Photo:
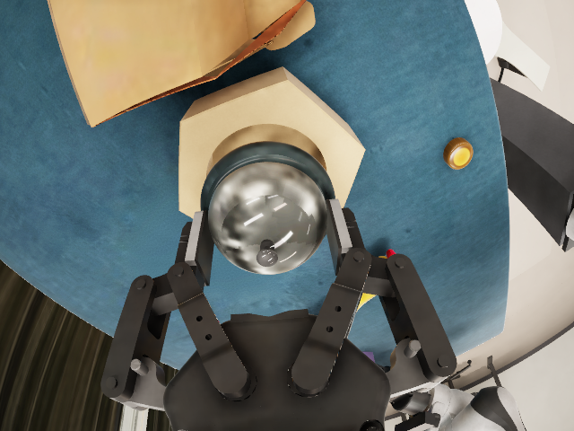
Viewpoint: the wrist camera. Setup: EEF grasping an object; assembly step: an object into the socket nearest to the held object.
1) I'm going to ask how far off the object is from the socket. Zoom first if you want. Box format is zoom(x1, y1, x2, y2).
zoom(140, 80, 440, 380)
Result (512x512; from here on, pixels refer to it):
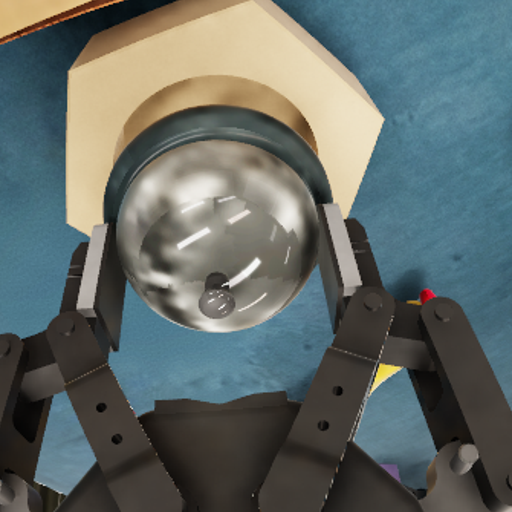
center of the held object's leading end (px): (218, 216)
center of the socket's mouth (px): (216, 172)
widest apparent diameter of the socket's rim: 206 px
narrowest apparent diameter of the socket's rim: 175 px
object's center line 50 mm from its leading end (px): (217, 301)
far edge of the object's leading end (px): (221, 308)
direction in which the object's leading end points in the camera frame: [-0.05, -0.48, 0.88]
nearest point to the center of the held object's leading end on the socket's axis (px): (218, 216)
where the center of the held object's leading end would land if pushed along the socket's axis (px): (216, 172)

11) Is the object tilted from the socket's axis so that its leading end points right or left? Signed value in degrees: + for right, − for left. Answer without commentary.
+1.5

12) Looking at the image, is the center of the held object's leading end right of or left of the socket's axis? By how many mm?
0.0 mm

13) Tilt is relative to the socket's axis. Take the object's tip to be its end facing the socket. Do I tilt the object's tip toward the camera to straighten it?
Yes.

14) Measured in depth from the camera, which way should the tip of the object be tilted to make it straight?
Toward the camera
